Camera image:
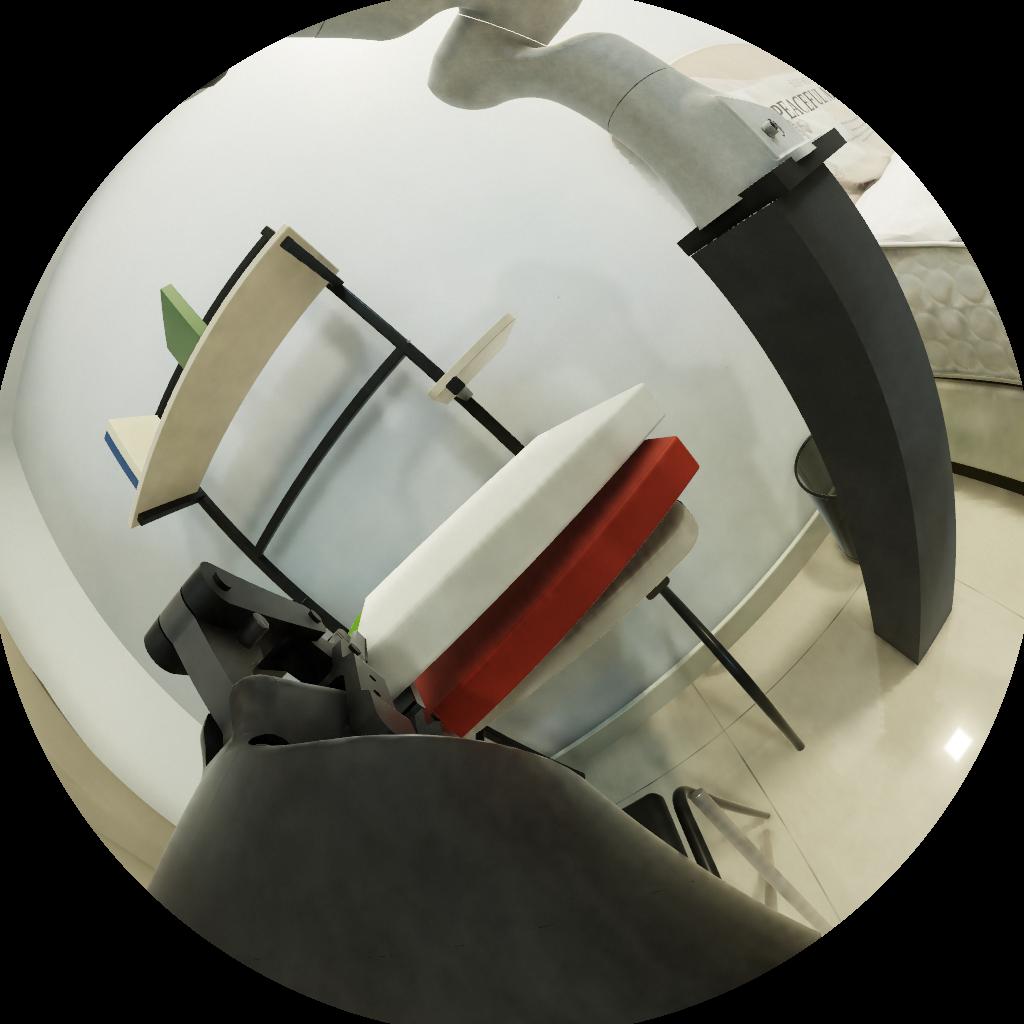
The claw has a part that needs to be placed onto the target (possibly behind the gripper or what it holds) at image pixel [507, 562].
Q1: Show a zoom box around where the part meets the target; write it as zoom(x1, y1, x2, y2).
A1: zoom(160, 290, 730, 860)
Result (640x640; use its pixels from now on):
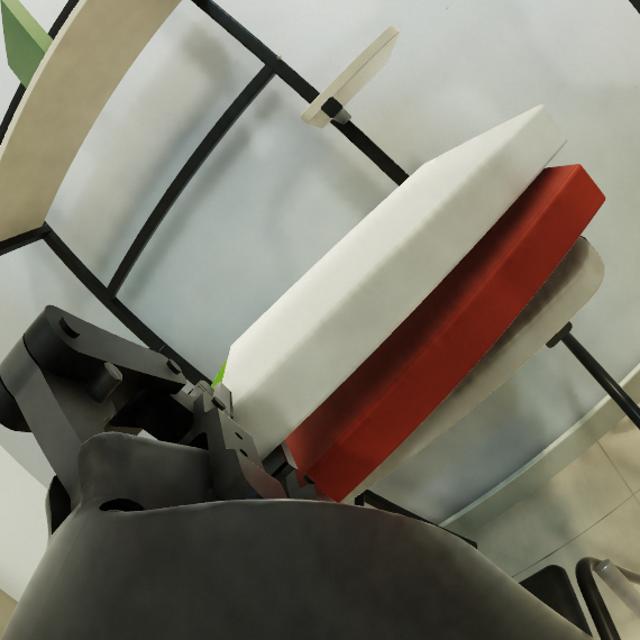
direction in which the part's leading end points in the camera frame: [0.64, 0.74, 0.21]
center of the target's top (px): [390, 305]
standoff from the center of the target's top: 14 mm
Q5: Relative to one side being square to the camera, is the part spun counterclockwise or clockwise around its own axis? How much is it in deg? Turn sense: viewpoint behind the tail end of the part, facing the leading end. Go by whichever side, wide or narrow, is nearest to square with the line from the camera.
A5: counterclockwise, 11°
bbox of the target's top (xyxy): [267, 161, 580, 510]
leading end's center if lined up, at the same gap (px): [371, 289]
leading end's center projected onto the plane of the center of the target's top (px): [400, 293]
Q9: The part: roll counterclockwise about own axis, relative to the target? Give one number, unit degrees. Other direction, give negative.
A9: 11
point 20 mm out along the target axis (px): [363, 283]
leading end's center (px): [382, 277]
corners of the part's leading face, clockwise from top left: [253, 369], [442, 185], [570, 140], [256, 468]
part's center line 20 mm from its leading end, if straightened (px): [355, 253]
